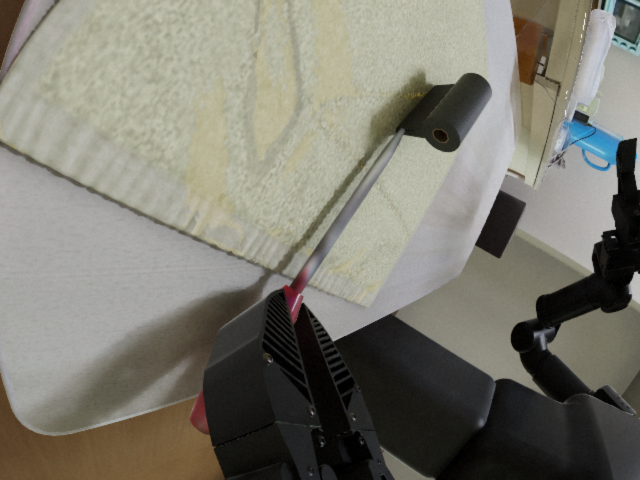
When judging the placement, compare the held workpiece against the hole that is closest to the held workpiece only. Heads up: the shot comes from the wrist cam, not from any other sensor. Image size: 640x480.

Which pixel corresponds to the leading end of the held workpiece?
(403, 129)
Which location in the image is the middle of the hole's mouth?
(440, 135)
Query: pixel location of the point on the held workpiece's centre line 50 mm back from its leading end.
(352, 204)
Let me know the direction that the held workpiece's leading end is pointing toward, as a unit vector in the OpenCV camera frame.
[0.56, -0.81, 0.17]
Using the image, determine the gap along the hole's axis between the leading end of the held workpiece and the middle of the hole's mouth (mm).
2.4 mm
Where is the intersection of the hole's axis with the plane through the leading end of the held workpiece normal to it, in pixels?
(438, 138)
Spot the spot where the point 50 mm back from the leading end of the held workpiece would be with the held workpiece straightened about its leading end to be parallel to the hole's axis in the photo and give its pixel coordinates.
(346, 195)
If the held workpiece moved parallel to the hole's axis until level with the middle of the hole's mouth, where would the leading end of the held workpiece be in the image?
(405, 127)
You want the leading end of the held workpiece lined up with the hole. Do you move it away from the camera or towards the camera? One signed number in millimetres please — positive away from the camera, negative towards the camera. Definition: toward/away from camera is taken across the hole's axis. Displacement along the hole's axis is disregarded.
-12.3
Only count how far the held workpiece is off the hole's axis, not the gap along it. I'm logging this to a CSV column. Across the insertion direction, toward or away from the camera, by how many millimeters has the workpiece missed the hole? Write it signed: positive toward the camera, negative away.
-12.3
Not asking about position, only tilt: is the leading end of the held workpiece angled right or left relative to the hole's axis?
Left
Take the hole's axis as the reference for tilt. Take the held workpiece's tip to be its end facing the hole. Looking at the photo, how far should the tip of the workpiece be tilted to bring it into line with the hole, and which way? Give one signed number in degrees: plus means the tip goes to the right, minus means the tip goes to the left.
5°
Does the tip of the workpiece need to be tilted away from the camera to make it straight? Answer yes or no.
yes
